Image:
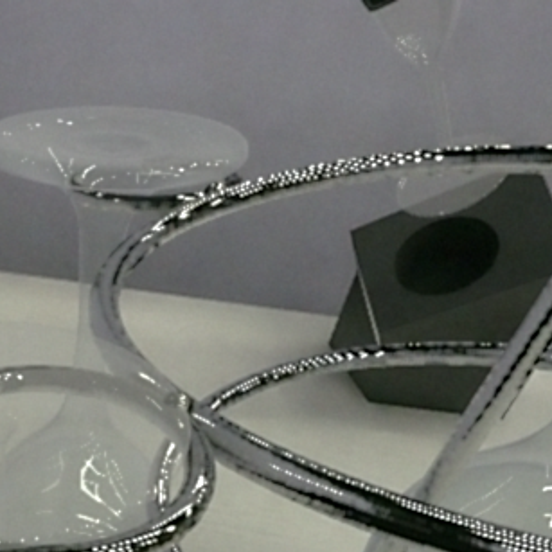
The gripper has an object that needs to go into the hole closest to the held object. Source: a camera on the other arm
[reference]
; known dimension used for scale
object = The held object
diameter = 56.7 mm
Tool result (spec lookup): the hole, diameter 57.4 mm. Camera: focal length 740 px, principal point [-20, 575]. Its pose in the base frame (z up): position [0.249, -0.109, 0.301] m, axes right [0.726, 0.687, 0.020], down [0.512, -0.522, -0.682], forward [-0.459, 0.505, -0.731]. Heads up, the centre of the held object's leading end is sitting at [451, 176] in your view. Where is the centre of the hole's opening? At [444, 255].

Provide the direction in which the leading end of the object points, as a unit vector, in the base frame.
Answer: [0.30, 0.57, -0.76]
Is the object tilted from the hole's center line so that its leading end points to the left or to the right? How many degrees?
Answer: 6° right
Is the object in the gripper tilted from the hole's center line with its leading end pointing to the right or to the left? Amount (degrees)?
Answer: 6° right
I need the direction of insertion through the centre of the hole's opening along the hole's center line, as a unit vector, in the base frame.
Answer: [0.18, 0.61, -0.78]
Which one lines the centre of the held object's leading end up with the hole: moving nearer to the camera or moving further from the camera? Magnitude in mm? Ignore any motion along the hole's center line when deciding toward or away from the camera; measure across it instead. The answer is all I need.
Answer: 11.5 mm nearer
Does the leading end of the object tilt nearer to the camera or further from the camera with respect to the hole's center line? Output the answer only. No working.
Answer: Nearer
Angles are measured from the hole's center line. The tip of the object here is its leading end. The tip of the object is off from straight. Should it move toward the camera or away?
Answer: away
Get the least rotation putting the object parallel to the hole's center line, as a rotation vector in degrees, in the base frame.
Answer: [1, 6, 5]
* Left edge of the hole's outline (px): [393, 267]
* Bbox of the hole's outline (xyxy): [393, 216, 499, 295]
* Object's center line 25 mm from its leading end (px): [445, 142]
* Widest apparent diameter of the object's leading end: 124 px
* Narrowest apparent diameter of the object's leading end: 68 px
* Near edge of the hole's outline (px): [446, 293]
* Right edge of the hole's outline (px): [499, 243]
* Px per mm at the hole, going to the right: 1.9
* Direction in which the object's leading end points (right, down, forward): [0.60, 0.38, 0.71]
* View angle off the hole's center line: 38°
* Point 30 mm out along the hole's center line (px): [442, 223]
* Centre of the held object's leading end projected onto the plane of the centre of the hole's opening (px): [454, 238]
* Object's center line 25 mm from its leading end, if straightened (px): [450, 143]
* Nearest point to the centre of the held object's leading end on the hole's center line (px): [441, 195]
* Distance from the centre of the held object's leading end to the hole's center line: 12.7 mm
